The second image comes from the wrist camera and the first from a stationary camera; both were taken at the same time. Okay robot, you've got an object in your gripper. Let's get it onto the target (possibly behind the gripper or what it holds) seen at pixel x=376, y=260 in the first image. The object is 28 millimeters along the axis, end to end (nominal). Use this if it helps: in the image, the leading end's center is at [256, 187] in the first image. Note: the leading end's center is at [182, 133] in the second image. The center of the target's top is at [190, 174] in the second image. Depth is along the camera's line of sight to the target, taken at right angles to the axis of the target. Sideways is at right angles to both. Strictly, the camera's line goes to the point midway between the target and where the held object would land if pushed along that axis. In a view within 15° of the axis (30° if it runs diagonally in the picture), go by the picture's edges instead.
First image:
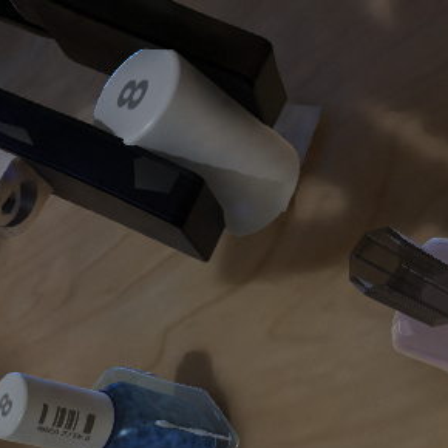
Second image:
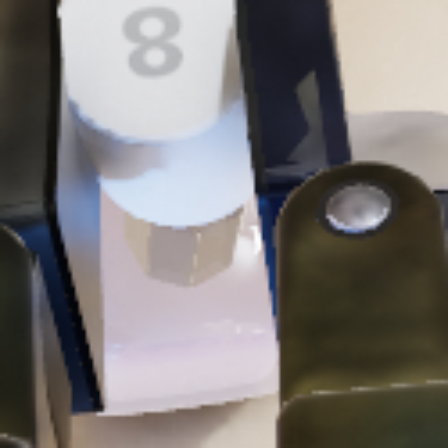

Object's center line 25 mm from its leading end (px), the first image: [145, 103]
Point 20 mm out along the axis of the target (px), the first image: [307, 223]
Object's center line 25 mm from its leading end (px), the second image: [156, 51]
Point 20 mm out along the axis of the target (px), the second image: [197, 119]
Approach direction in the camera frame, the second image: [-0.12, 0.31, 0.94]
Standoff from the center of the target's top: 29.6 mm
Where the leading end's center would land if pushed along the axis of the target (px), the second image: [175, 214]
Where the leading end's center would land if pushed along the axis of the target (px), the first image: [363, 246]

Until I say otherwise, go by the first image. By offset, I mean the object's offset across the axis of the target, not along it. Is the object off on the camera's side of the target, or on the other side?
the other side

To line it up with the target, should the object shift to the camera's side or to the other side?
the camera's side

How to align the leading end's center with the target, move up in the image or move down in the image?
Down

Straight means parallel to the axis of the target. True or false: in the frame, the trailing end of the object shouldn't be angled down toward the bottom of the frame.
False
